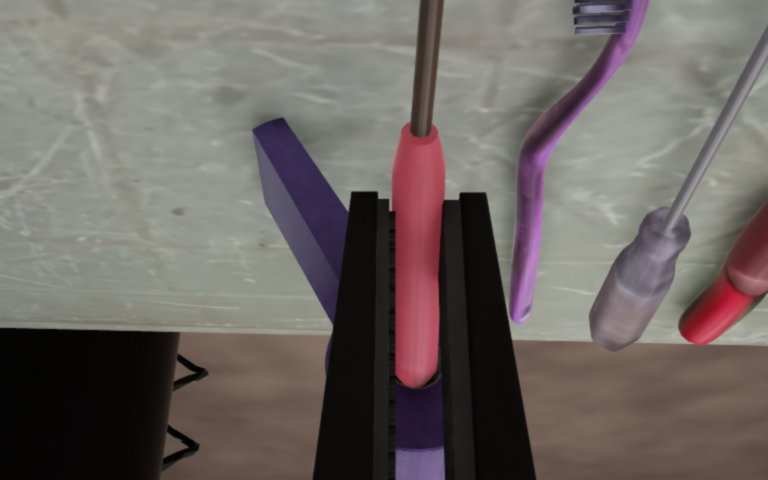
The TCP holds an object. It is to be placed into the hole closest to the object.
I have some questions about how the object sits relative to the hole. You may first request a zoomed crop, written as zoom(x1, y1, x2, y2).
zoom(330, 250, 510, 430)
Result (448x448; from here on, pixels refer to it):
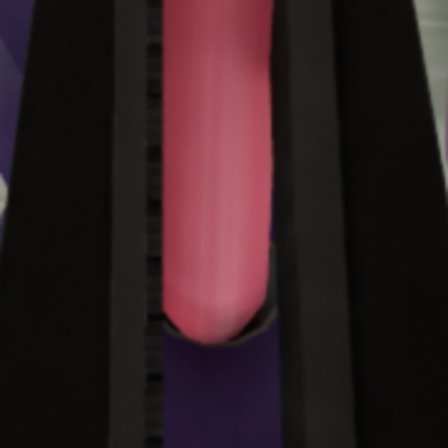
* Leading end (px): (209, 309)
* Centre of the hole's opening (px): (213, 279)
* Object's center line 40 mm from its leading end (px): (226, 24)
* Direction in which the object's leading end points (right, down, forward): [-0.01, 0.65, 0.76]
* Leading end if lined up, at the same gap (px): (214, 270)
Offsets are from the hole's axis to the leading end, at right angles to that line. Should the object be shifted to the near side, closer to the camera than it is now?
No
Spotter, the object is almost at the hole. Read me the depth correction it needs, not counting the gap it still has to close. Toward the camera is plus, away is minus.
-4 mm
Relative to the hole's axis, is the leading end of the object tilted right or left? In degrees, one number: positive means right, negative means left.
2.2
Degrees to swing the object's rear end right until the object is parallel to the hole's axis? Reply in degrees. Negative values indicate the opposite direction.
2.2
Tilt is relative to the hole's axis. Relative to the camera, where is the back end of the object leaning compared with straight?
Away from the camera
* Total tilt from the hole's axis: 10.1°
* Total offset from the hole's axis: 0.4 cm
